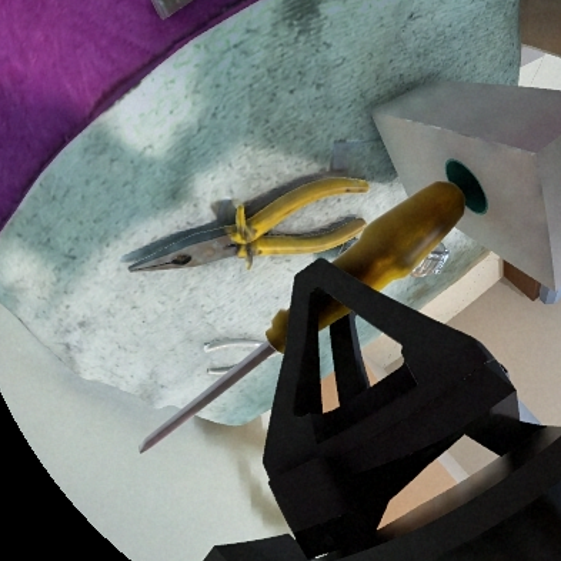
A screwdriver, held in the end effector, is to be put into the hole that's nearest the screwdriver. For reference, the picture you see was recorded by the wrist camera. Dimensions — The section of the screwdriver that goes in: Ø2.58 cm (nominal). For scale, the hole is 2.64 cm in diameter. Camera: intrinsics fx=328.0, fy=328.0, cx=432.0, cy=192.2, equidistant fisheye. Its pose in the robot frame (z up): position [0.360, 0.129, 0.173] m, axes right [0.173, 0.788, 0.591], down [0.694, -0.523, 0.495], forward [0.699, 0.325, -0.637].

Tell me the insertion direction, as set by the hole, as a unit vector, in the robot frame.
[0.00, 1.00, 0.00]
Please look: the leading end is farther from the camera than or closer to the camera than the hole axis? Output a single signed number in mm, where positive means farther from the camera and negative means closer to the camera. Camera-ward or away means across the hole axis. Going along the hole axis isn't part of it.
0.1
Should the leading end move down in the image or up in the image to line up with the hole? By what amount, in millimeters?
0.6 mm down
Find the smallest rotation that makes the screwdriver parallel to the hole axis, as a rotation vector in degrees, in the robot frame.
[2, 0, -6]
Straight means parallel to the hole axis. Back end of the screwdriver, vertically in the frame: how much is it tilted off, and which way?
6°, down
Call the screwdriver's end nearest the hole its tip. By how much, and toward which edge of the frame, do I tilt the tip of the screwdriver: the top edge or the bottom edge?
6° toward the bottom edge
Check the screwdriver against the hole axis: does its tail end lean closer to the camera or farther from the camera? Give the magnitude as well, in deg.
3° farther
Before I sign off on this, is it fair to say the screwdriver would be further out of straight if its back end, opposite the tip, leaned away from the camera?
Yes
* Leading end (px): (457, 191)
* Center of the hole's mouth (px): (465, 187)
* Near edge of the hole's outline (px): (476, 179)
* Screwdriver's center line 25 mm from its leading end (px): (413, 228)
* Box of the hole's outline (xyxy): [446, 161, 486, 212]
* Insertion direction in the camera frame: [0.79, -0.52, 0.32]
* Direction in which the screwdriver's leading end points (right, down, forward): [0.74, -0.61, 0.28]
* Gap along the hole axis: 4.3 mm
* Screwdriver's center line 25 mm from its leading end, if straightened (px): (410, 223)
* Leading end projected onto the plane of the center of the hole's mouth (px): (464, 186)
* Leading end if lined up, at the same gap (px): (458, 192)
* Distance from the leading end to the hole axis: 0.6 mm
